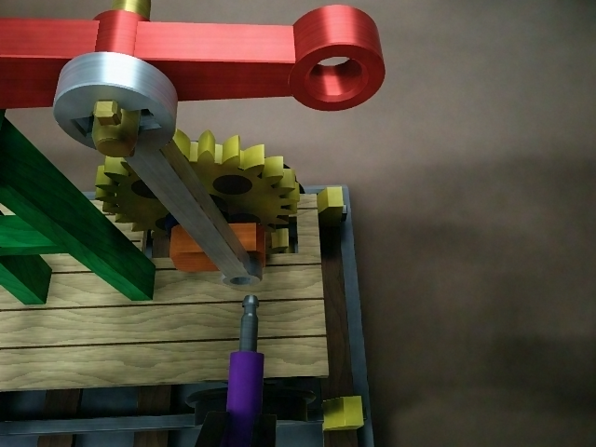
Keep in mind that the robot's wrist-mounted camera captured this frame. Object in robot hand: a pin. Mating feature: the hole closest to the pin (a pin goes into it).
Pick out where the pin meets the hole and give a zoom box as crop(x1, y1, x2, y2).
crop(180, 230, 340, 390)
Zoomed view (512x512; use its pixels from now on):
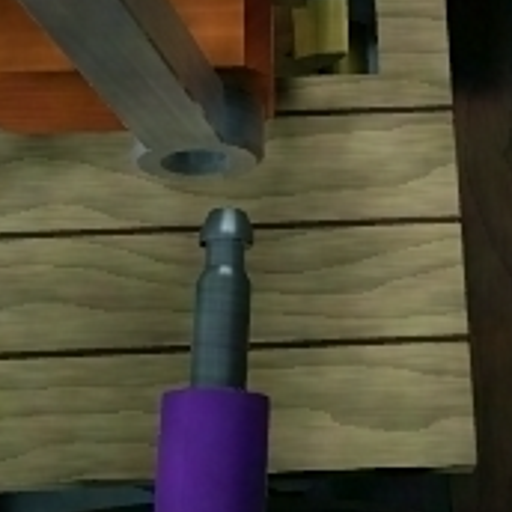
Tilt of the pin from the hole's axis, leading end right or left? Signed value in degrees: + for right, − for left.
+4
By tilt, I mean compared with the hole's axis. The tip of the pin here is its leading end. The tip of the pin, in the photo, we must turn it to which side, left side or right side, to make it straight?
left
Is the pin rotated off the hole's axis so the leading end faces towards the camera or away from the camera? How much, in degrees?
2 deg towards
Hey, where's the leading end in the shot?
(228, 212)
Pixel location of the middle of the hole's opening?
(197, 162)
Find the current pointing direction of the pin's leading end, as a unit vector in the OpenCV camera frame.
[0.02, -0.92, 0.40]
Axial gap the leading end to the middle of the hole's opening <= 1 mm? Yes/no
no
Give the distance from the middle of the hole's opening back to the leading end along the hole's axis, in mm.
6.4
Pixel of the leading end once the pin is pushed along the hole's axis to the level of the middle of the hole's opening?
(228, 156)
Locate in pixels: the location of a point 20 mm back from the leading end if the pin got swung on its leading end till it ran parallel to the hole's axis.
(228, 397)
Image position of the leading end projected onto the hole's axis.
(196, 217)
